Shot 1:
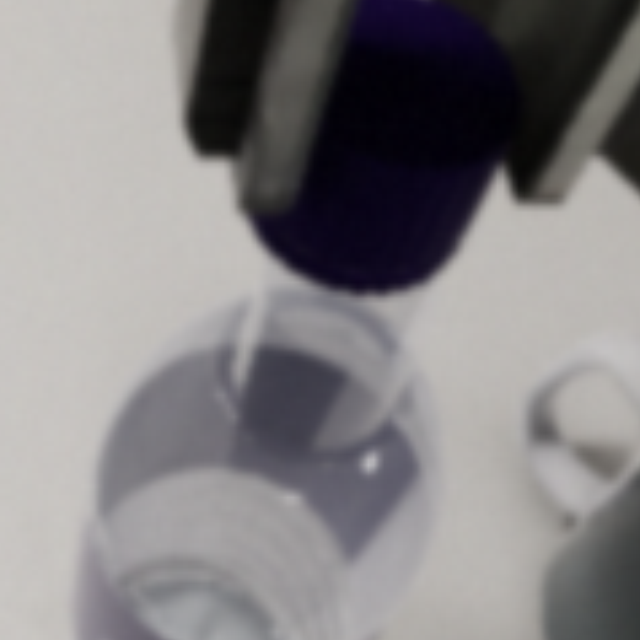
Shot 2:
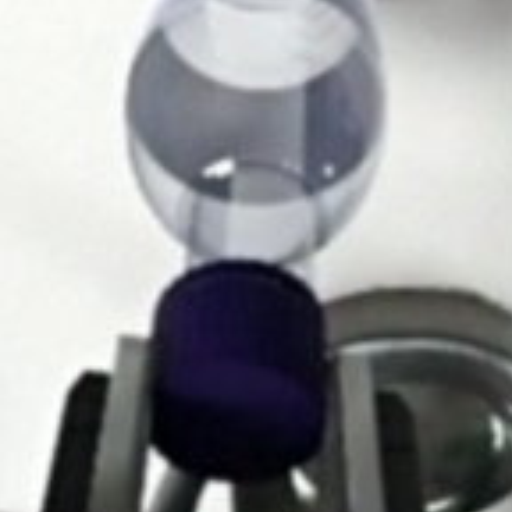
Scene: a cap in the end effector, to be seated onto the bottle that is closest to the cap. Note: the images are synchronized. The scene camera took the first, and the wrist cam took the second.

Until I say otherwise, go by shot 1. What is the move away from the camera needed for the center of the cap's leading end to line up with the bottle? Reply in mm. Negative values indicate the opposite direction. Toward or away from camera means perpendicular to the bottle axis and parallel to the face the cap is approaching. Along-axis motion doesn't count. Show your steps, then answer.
Shot 1: leading end at x=352, y=203, bottle at x=317, y=368
Shot 2: leading end at x=239, y=321, bottle at x=251, y=223
Let g be the gap along the axis, d the offset away from shot 1's camera, and s the offset to the right in shot 1
s ≈ -4.2 mm
In shot 1 it looks 21.5 mm out along the axis: 0.53 g + 0.85 d + 0.02 s = 21.5
In shot 2 it looks 17.2 mm out along the axis: 0.63 g - 0.66 d + 0.41 s = 17.2
Solving: g = 34.3 mm, d = 4.0 mm
=> -4.0
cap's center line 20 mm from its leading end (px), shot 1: x=392, y=99
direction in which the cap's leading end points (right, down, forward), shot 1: [-0.23, 0.58, 0.79]
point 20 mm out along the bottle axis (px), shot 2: x=249, y=289
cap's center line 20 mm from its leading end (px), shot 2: x=235, y=406
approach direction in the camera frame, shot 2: [0.03, -0.46, 0.89]
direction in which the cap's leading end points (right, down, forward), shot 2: [0.02, -0.45, 0.89]
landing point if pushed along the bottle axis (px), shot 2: x=245, y=201
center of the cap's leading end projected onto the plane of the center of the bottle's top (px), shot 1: x=299, y=337
